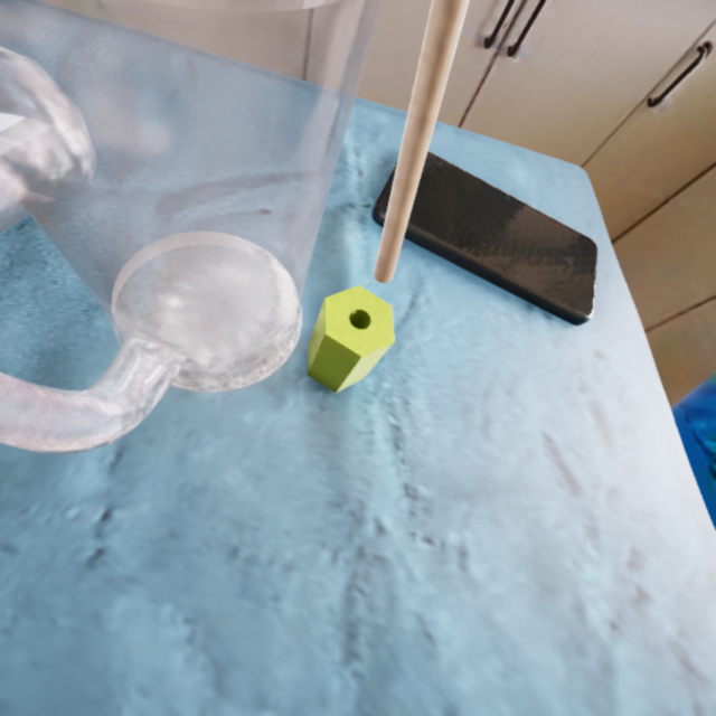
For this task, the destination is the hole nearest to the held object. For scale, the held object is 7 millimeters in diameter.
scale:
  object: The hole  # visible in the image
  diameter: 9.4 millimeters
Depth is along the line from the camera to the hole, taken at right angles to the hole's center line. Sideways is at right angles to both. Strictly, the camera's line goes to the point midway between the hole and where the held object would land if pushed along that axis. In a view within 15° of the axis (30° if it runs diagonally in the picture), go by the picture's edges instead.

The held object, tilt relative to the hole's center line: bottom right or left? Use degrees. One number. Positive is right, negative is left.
11.4
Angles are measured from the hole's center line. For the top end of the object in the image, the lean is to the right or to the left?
left
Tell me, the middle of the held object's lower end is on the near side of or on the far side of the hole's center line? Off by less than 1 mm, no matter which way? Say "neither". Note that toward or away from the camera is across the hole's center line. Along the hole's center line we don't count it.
far side
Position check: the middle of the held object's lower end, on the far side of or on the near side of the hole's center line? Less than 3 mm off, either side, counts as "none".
far side
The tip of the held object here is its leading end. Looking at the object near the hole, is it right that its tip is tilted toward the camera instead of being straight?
Yes
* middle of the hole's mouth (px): [360, 319]
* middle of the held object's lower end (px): [382, 276]
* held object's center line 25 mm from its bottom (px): [397, 216]
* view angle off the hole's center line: 33.2 deg
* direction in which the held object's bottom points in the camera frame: [-0.12, 0.53, 0.84]
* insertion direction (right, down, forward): [-0.27, 0.38, 0.88]
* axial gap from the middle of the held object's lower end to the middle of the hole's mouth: 25 mm
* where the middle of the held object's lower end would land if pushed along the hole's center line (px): [362, 312]
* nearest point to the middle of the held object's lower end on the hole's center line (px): [379, 284]
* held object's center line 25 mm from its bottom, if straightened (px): [410, 227]
